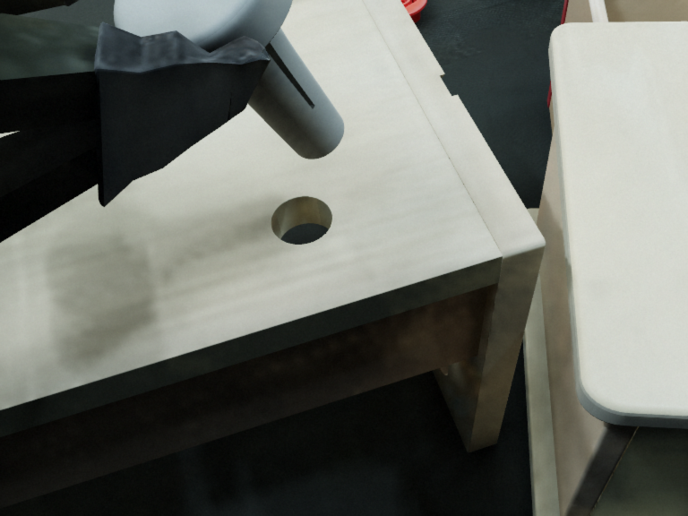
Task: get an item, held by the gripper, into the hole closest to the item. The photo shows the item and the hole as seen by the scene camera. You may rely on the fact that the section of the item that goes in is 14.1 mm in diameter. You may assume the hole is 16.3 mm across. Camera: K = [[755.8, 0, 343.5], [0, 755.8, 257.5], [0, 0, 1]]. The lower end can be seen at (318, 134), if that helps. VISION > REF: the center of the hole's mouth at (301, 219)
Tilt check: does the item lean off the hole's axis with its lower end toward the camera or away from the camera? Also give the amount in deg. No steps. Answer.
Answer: away, 9 deg
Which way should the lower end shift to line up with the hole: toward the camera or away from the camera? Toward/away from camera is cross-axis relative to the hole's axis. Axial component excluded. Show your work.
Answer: Lower end at (318, 134), hole at (301, 219)
Gap along the axis ≈ 26.9 mm
Pushed straight in, it lands at (330, 207)
Its miss has a component of 7.3 px away from the camera
Scale that way ≈ 2.86 px/mm
Offset = 7.3 / 2.86 = 2.6 mm
=> toward
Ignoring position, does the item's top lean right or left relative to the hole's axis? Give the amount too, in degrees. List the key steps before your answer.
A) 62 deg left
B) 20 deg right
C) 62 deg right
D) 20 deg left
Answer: Lower end at (318, 134)
30 mm back along its center line: (257, 60)
If it were straight, that would be at (301, 30)
The difference has a component of 49.5 px left
At about 4.83 px/mm, that's 49.5 / 4.83 = 10.2 mm
Its top leans asin(10.2 / 30) = 20° that way, so its lower end points right
=> D
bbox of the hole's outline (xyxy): [271, 196, 331, 244]
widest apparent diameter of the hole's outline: 61 px
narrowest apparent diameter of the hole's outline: 47 px
